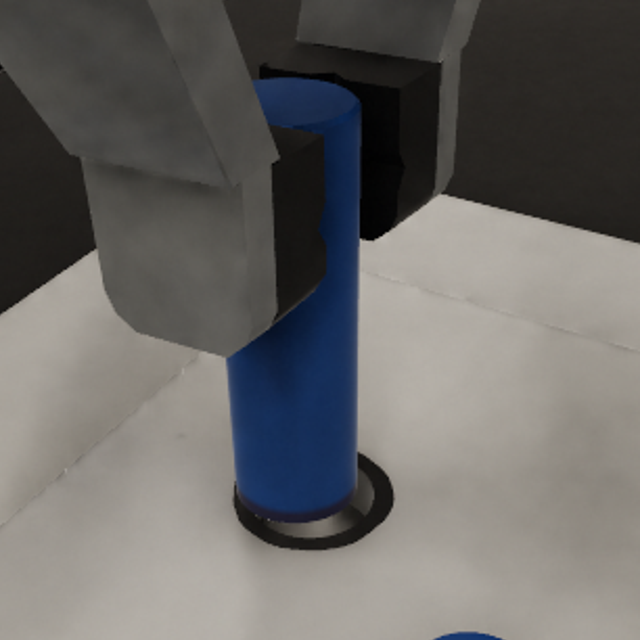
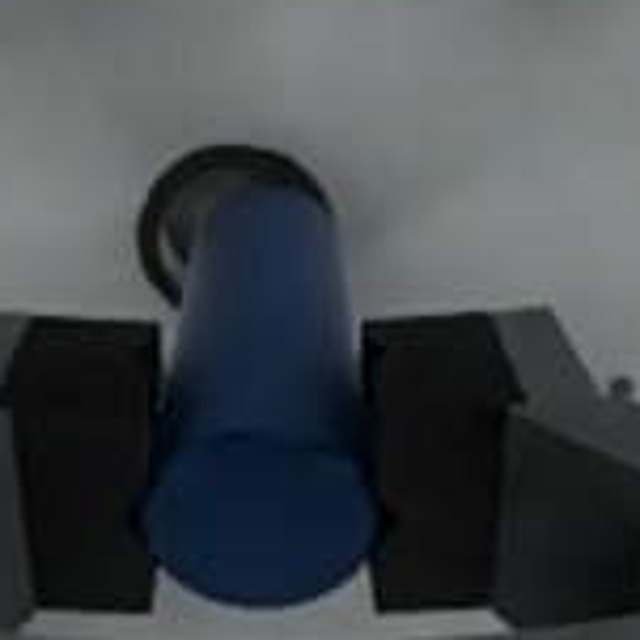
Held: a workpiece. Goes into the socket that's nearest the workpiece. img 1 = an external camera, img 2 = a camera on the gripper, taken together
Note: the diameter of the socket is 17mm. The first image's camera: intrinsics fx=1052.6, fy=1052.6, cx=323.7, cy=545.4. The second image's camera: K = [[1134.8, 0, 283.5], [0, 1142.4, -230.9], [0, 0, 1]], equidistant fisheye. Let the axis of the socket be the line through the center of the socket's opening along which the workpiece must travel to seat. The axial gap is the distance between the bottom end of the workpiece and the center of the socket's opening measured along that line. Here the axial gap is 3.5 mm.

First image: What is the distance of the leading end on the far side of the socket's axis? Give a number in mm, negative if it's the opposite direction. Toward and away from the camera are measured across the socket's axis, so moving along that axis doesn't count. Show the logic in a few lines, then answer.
The first image: leading end at (296, 488), socket at (311, 494)
The second image: leading end at (268, 252), socket at (237, 239)
Let g be the gap along the axis, d the offset away from the first image's camera, and s the offset to the right in the first image
s ≈ -2.0 mm
In the first image it looks 0.9 mm out along the axis: 0.74 g + 0.67 d + 0.01 s = 0.9
In the second image it looks 3.1 mm across the axis (right is positive): -0.87 d - 0.49 s = 3.1
Solving: g = 3.4 mm, d = -2.4 mm
Answer: -2.4
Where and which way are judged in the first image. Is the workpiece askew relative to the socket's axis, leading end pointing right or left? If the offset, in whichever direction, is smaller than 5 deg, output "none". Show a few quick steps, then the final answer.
Leading end at (296, 488)
30 mm back along its center line: (291, 281)
If it were straight, that would be at (287, 290)
The difference has a component of 4.6 px right
At about 8.77 px/mm, that's 4.6 / 8.77 = 0.5 mm
Its back end leans asin(0.5 / 30) = 1° that way, so its leading end points left
Answer: none
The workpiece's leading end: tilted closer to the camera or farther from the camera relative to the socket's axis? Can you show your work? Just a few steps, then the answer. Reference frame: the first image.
Leading end at (296, 488)
30 mm back along its center line: (291, 281)
If it were straight, that would be at (287, 290)
The difference has a component of 10.1 px farther from the camera
At about 4.66 px/mm, that's 10.1 / 4.66 = 2.2 mm
Its back end leans asin(2.2 / 30) = 4° that way, so its leading end points closer to the camera
Answer: closer
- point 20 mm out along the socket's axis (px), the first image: (307, 374)
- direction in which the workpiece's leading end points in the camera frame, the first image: [0.00, 0.76, 0.65]
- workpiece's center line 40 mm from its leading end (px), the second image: (262, 447)
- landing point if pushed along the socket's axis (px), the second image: (266, 241)
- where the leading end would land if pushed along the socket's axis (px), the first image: (297, 507)
